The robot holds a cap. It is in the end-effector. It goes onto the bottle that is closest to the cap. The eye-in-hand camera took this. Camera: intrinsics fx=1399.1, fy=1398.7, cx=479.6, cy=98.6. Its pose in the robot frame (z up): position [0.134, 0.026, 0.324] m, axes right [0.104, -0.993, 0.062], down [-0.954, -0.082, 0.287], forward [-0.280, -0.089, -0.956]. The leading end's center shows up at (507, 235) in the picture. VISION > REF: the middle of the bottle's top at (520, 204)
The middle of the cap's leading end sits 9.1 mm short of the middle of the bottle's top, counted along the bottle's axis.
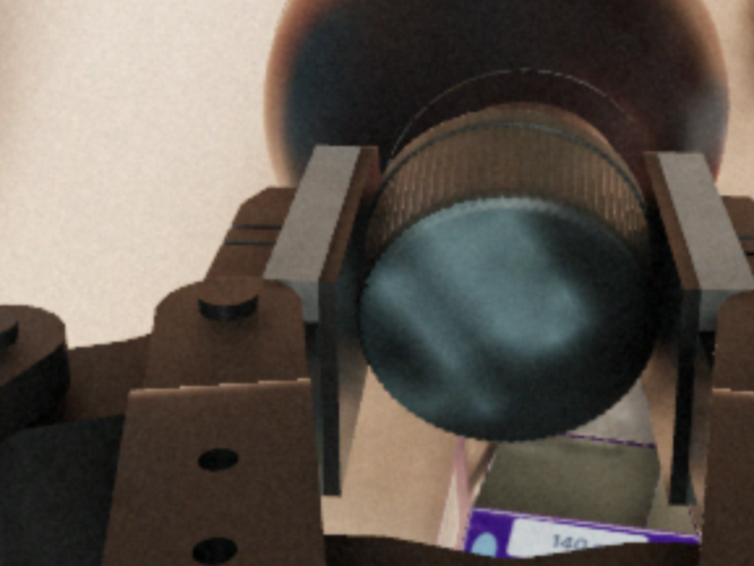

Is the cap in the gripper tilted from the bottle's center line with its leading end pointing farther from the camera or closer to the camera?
closer
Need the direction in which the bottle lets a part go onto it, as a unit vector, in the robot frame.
[0.00, 0.00, -1.00]
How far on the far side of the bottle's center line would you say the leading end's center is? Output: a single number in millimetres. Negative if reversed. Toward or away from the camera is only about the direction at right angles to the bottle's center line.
-0.5
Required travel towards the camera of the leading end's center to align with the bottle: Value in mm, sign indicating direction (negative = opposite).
-0.5
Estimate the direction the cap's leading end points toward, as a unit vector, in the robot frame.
[0.16, -0.07, -0.98]
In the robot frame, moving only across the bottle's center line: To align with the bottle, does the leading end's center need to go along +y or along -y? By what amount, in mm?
2.2 mm -y
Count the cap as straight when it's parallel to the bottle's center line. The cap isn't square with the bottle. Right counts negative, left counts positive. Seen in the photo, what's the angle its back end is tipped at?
7°
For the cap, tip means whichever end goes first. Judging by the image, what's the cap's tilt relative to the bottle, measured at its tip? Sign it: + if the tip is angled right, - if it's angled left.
7°
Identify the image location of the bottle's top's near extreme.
(490, 74)
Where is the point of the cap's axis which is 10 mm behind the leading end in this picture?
(507, 285)
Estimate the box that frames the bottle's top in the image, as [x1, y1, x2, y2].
[382, 71, 657, 330]
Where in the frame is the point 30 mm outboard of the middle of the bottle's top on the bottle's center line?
(549, 318)
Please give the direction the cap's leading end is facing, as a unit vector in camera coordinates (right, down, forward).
[0.02, -0.43, 0.90]
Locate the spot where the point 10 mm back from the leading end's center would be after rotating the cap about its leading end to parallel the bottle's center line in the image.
(515, 272)
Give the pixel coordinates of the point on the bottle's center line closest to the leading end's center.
(528, 235)
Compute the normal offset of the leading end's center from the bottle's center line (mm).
2.2
